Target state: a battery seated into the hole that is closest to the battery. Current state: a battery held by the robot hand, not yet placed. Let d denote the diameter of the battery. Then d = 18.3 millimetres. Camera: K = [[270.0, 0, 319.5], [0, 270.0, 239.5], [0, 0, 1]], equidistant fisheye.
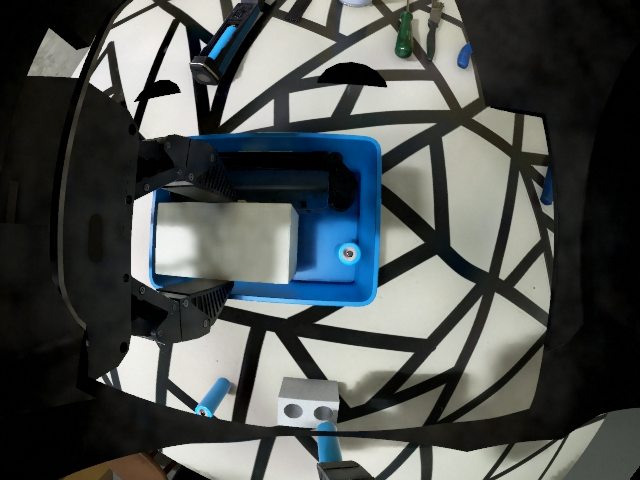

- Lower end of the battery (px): [326, 428]
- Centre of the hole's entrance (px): [323, 413]
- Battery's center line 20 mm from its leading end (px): [328, 442]
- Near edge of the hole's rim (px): [322, 406]
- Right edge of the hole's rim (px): [332, 413]
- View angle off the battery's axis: 40°
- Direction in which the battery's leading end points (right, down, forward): [-0.06, 0.01, 1.00]
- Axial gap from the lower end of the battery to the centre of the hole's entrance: 26 mm
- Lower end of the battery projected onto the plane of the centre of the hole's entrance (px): [325, 413]
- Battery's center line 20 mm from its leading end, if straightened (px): [326, 442]
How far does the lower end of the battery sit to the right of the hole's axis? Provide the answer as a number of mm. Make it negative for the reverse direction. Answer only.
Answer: 3
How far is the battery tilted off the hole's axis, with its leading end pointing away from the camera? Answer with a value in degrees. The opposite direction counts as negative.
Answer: 0
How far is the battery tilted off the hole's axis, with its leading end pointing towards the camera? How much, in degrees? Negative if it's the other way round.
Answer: 0
